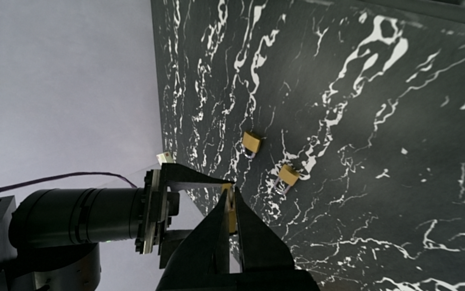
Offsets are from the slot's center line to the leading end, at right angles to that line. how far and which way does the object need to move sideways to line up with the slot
5 mm left
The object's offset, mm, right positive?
5 mm
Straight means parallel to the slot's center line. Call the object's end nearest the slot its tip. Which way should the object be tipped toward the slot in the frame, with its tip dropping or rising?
rising
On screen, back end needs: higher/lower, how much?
Lower, 9°
